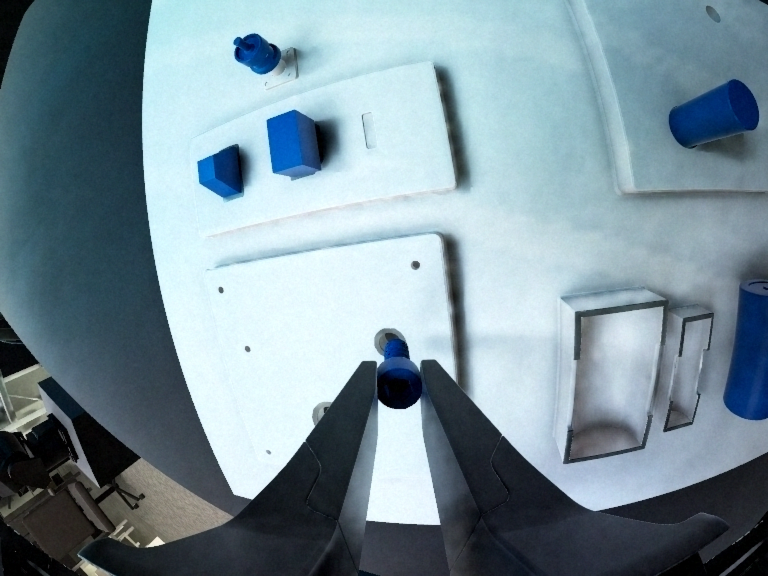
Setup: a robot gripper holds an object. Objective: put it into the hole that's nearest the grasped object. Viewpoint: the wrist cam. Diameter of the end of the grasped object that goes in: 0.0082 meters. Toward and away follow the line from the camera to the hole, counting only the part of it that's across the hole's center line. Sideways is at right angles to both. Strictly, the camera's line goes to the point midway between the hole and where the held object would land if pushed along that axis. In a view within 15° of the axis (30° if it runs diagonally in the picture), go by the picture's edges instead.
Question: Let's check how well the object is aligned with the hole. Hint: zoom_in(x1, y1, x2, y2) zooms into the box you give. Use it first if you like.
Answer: zoom_in(350, 290, 450, 390)
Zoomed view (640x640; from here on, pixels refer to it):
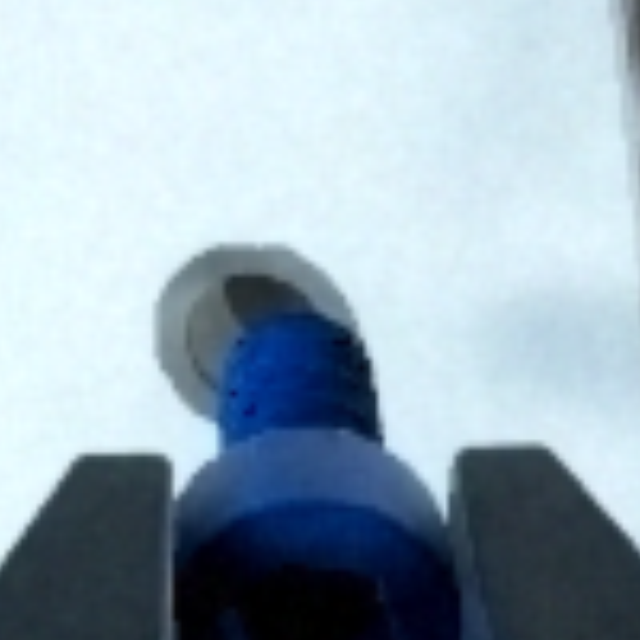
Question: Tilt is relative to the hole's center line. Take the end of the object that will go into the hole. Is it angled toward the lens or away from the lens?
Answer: Away from the lens
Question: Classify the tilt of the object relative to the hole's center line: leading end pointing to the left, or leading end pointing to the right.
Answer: left
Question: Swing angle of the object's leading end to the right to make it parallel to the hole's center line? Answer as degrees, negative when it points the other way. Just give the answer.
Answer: 11.0
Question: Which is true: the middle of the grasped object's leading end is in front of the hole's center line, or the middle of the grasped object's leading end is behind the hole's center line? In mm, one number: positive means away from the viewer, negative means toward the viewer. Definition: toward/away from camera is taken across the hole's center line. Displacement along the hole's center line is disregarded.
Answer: -5.5
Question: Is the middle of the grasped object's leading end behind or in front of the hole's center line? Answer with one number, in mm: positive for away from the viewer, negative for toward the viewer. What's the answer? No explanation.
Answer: -5.5
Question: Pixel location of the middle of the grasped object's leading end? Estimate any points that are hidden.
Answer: (297, 380)
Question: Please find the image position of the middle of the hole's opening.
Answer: (256, 341)
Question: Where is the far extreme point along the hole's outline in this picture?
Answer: (224, 399)
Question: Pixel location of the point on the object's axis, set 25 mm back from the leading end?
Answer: (310, 598)
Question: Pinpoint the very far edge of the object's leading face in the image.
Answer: (263, 443)
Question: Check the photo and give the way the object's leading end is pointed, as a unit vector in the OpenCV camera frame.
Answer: [0.01, -0.20, 0.98]
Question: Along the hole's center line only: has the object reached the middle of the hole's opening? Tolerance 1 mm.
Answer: no
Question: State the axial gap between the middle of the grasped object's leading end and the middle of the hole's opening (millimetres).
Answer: 13.7 mm
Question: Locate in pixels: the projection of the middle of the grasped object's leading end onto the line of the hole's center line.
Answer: (202, 431)
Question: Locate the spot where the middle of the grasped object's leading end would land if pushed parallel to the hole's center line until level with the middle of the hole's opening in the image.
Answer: (343, 293)
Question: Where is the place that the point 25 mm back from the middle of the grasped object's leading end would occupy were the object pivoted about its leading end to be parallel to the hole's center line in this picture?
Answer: (181, 597)
